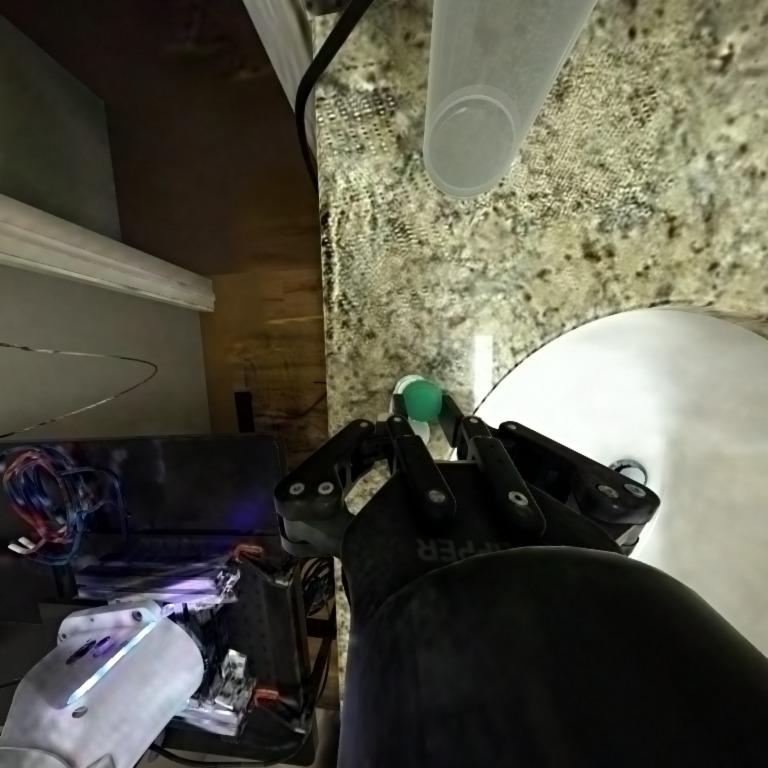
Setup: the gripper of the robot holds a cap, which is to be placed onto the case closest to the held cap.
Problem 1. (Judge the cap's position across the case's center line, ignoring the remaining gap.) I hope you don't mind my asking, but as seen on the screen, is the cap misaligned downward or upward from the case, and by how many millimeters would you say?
Downward, 3.4 mm
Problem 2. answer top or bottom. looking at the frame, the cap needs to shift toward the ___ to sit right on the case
top
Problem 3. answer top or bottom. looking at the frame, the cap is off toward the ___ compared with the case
bottom
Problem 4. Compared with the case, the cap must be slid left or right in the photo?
Left
